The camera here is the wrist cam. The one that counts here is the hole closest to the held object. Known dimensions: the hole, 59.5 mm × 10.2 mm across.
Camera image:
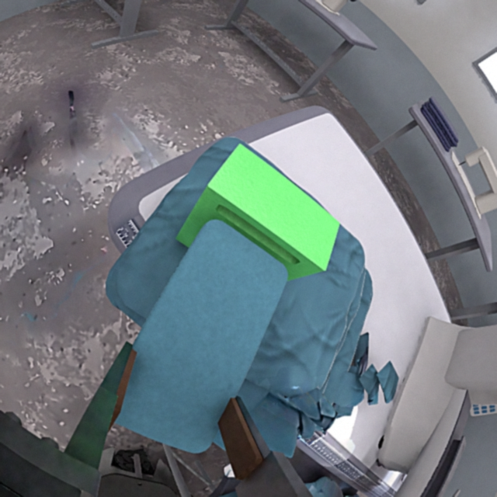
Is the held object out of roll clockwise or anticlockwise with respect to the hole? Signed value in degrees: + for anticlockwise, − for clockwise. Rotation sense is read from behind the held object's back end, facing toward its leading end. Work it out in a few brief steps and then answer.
Across its leading end, its midline runs from (214, 219) to (284, 268)
Matched to the hole, that would run from (214, 219) to (285, 268)
So it's rolled about 1° clockwise
Answer: -1
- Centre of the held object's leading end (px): (251, 245)
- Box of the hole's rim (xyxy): [215, 204, 299, 264]
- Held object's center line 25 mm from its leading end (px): (232, 282)
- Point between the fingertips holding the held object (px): (178, 386)
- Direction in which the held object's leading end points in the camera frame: [0.41, -0.80, 0.45]
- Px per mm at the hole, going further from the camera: 0.9
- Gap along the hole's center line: 6.5 mm
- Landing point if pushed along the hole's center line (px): (255, 236)
